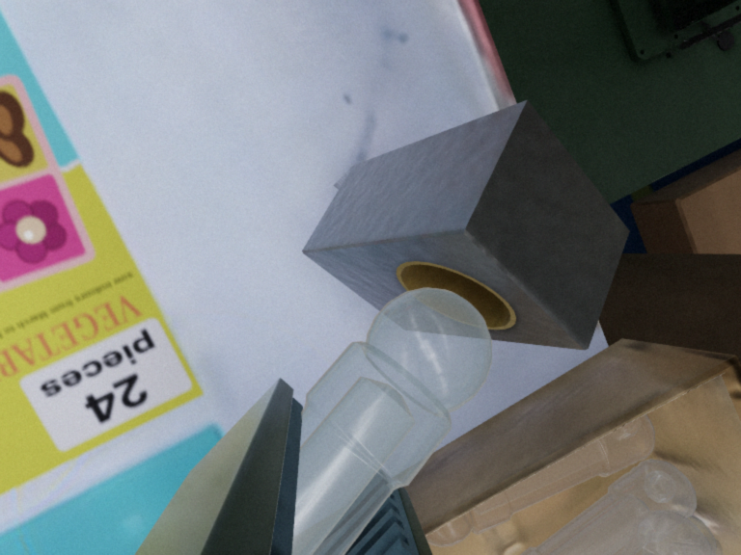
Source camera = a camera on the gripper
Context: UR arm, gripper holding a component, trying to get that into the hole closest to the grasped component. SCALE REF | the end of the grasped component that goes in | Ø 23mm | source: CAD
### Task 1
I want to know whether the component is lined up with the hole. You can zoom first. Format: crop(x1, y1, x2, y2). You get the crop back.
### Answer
crop(190, 135, 610, 555)
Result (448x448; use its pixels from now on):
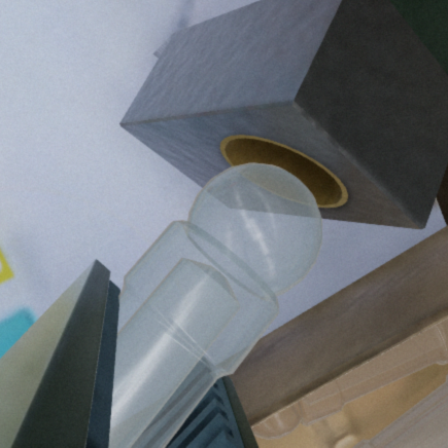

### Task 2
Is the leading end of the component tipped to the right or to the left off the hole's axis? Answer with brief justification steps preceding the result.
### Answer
Leading end at (294, 181)
30 mm back along its center line: (185, 313)
If it were straight, that would be at (222, 338)
The difference has a component of 44.0 px to the left
At about 6.19 px/mm, that's 44.0 / 6.19 = 7.1 mm
Its rear end leans asin(7.1 / 30) = 14° that way, so its leading end points to the right
So: right

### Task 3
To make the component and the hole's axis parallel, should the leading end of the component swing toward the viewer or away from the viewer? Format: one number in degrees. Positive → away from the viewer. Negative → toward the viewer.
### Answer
+1

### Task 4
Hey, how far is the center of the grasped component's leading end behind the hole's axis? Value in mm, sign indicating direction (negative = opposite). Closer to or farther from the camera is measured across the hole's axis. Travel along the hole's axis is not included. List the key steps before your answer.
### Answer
Leading end at (294, 181), hole at (281, 173)
Gap along the axis ≈ 2.2 mm
Pushed straight in, it lands at (298, 170)
Its miss has a component of 9.7 px toward the viewer
Scale that way ≈ 1.96 px/mm
Offset = 9.7 / 1.96 = 4.9 mm
So: -4.9

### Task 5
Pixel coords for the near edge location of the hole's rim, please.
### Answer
(291, 150)

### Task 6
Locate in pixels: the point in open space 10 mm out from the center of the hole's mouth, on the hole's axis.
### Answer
(260, 219)

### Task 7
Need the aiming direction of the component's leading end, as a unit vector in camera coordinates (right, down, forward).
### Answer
[0.65, -0.72, 0.25]

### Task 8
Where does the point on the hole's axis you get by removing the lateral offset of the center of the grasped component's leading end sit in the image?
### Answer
(276, 183)

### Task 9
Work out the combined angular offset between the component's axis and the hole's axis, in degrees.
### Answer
14°
